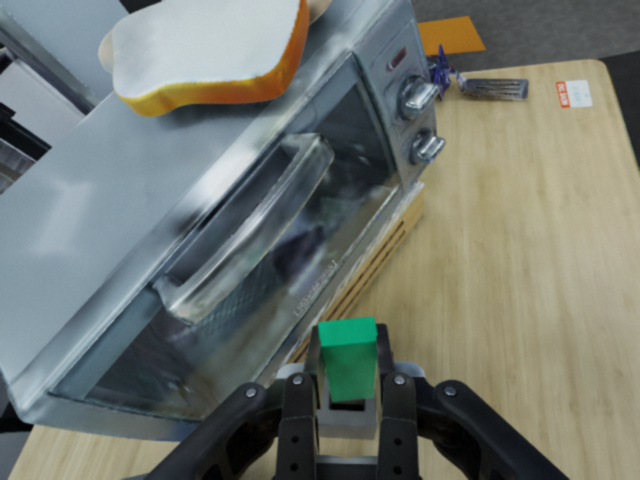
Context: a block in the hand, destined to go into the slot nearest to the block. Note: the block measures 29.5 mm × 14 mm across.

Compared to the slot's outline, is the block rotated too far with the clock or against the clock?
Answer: against

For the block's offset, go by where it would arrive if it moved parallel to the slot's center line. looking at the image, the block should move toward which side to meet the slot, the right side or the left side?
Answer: the left side

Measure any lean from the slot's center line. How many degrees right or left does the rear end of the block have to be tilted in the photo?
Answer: 2° right.

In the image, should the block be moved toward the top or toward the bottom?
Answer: Top

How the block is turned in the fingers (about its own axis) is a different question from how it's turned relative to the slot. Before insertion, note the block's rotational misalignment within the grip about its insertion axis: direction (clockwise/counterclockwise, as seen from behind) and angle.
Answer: Counterclockwise, 6°
